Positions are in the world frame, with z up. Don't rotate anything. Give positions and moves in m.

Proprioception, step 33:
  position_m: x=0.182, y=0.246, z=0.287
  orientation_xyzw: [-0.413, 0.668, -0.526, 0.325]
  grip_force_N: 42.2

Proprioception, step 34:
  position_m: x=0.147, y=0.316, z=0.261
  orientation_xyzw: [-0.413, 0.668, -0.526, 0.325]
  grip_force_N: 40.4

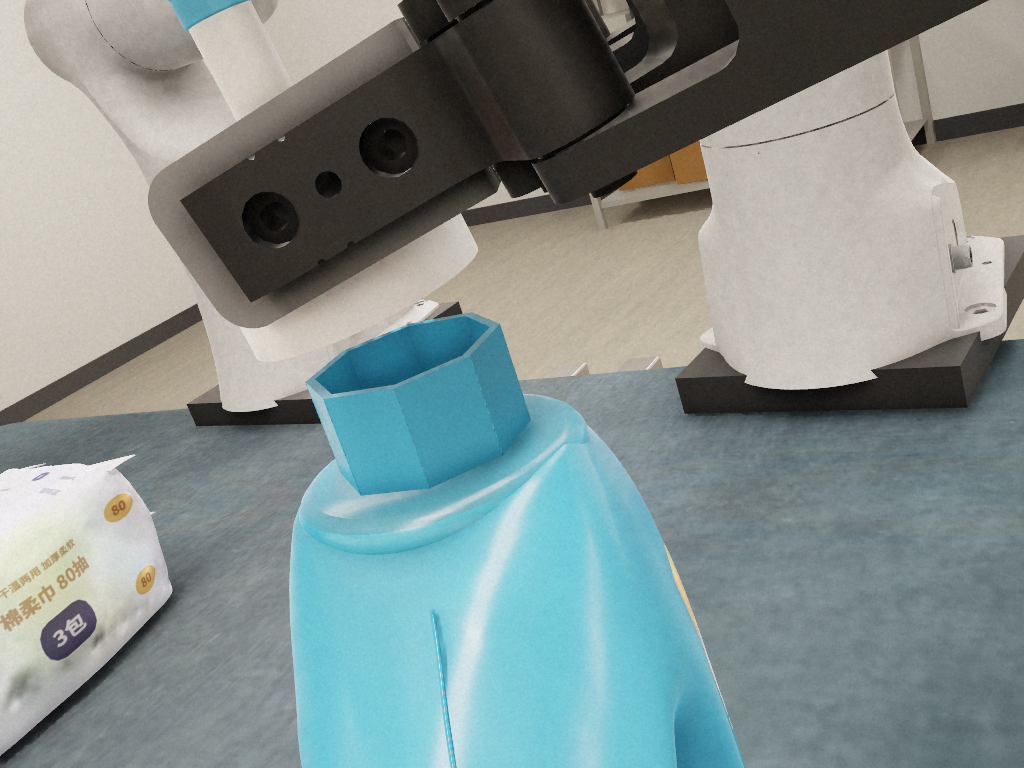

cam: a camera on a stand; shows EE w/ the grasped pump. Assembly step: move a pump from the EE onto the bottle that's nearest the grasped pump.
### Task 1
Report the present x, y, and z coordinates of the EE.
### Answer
x=0.147, y=0.316, z=0.261

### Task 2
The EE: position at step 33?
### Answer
x=0.182, y=0.246, z=0.287

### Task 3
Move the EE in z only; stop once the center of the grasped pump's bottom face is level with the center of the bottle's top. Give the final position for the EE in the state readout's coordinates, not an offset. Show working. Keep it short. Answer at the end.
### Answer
Now at x=0.147, y=0.316, z=0.261
Move by x=0.000, y=0.000, z=-0.009
x: 0.147 + 0.000 = 0.147
y: 0.316 + 0.000 = 0.316
z: 0.261 - 0.009 = 0.252
=> x=0.147, y=0.316, z=0.252
